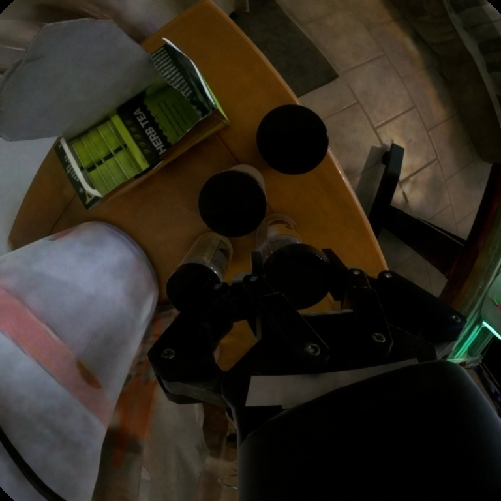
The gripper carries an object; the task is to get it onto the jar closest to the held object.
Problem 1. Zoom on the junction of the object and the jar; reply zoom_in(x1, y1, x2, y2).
zoom_in(260, 230, 380, 350)
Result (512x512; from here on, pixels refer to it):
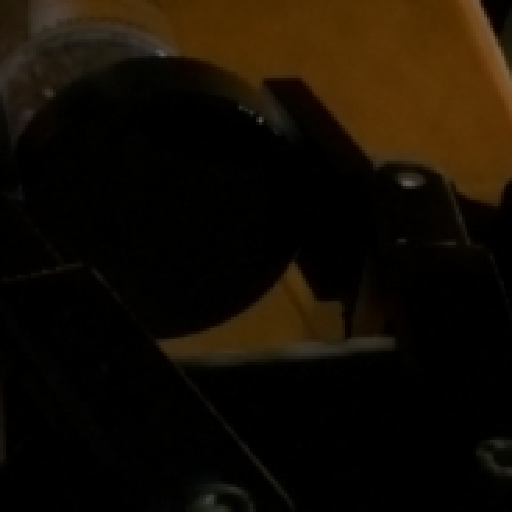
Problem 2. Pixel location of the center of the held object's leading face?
[151, 185]
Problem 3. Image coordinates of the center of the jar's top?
[93, 147]
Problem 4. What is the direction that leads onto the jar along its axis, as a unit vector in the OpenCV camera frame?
[0.05, -0.40, 0.92]
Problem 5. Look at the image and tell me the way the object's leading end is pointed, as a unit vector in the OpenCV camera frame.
[0.03, -0.46, 0.89]
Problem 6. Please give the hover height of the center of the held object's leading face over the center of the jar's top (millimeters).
26.0
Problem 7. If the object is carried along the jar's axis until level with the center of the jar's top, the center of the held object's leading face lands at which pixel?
[134, 114]
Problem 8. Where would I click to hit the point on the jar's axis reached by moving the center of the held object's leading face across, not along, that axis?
[104, 222]
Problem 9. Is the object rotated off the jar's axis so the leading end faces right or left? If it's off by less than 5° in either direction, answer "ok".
ok
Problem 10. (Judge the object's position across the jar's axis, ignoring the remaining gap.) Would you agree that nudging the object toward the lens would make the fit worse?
Yes
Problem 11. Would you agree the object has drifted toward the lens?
Yes
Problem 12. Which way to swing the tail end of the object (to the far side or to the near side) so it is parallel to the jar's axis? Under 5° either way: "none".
none
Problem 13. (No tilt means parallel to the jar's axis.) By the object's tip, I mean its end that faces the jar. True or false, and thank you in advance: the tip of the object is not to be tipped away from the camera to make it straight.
False
